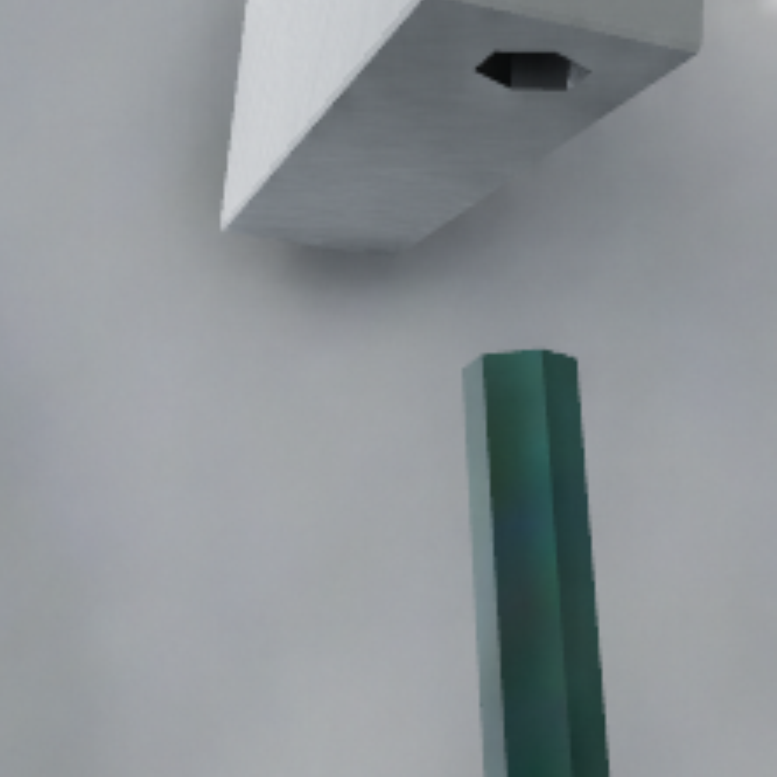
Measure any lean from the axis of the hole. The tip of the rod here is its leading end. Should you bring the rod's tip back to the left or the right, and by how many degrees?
The right, 7°

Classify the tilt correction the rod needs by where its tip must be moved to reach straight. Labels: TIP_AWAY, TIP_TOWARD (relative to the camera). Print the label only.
TIP_TOWARD

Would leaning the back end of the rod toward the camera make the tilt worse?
Yes

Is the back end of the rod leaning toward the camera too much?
Yes
